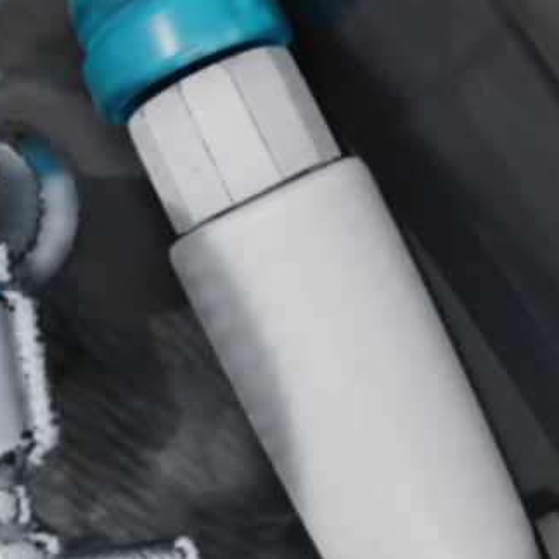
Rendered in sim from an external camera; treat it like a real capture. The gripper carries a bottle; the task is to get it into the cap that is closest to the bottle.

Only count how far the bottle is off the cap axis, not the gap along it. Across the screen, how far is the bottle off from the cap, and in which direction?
0.7 mm to the right
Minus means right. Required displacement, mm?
0.7 mm
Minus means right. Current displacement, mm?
-0.7 mm
